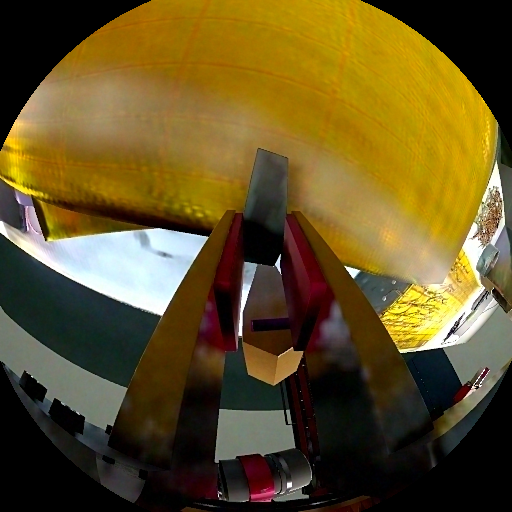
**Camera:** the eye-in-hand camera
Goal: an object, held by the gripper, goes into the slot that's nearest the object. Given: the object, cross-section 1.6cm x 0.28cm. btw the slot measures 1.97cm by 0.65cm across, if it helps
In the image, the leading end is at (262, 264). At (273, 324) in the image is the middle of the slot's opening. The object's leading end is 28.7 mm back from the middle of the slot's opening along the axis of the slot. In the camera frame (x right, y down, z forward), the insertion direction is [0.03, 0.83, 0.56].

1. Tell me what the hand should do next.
Swing the object's back end 4° to the left and 5° toward the viewer, pivoting on its leading end. Move the object 5 mm to the right and 8 mm toward the viewer. Then guide it straight in.

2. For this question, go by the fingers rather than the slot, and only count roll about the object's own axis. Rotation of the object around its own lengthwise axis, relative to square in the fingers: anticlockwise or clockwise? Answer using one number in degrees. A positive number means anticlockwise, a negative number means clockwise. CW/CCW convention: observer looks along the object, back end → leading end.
1
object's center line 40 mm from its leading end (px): (269, 159)
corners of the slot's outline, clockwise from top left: (252, 320), (293, 317), (295, 328), (253, 331)
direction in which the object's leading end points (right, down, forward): [-0.04, 0.87, 0.50]
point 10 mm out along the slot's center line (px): (274, 311)
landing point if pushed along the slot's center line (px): (263, 310)
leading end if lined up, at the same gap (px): (276, 278)
